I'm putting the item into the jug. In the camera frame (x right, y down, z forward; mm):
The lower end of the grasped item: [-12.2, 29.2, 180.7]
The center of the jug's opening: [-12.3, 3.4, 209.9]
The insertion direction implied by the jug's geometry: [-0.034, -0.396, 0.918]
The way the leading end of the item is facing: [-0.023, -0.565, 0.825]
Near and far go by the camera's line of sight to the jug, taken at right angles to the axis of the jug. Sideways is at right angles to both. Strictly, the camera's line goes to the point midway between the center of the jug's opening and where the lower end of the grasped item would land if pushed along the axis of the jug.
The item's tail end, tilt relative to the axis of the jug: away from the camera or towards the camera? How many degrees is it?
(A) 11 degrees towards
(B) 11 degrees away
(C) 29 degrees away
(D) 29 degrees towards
B

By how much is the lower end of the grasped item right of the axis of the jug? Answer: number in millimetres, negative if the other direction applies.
-0.4

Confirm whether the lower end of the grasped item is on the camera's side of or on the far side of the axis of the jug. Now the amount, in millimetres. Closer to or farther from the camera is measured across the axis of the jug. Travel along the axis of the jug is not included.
far side, 12.1 mm
